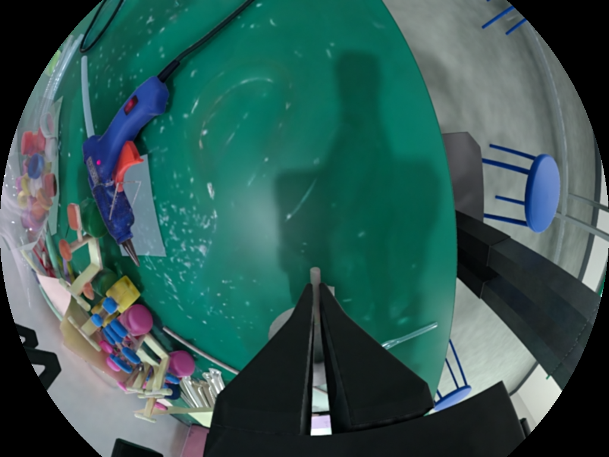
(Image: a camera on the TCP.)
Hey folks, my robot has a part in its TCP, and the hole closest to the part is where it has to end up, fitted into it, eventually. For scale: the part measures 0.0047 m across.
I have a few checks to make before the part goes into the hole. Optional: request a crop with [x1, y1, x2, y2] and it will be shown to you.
[260, 270, 360, 370]
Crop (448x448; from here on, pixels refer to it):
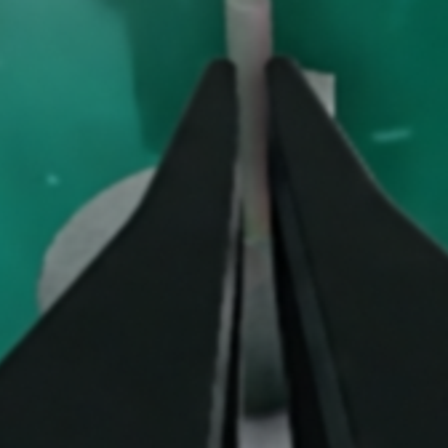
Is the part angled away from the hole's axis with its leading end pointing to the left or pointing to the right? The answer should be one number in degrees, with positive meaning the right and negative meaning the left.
-1
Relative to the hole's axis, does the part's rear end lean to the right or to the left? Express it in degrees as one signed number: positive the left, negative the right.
-1
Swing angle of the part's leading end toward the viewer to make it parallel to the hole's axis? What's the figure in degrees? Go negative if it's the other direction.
5
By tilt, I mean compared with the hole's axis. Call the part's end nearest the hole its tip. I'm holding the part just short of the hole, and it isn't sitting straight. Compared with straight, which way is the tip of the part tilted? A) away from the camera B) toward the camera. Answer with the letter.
A
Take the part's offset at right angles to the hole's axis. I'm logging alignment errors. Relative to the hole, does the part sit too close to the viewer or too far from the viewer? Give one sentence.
It sits too far from the viewer.
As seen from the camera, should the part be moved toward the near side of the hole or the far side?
near
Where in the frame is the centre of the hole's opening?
[225, 268]
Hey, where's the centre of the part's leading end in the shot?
[255, 228]
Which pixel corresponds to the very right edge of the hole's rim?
[267, 265]
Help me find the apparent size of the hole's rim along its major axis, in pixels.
82
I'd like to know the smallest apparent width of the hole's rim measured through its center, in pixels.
57
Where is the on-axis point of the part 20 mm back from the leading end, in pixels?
[252, 118]
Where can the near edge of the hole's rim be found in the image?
[227, 298]
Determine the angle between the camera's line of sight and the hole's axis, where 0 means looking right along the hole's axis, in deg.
44
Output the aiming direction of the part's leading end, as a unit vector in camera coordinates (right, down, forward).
[0.06, 0.91, 0.40]
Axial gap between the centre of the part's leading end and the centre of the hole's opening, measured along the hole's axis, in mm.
5 mm
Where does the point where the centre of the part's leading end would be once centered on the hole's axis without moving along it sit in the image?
[223, 242]
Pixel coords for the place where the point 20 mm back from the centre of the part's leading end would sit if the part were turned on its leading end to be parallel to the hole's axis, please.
[247, 109]
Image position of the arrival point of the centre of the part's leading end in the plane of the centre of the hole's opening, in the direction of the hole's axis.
[257, 254]
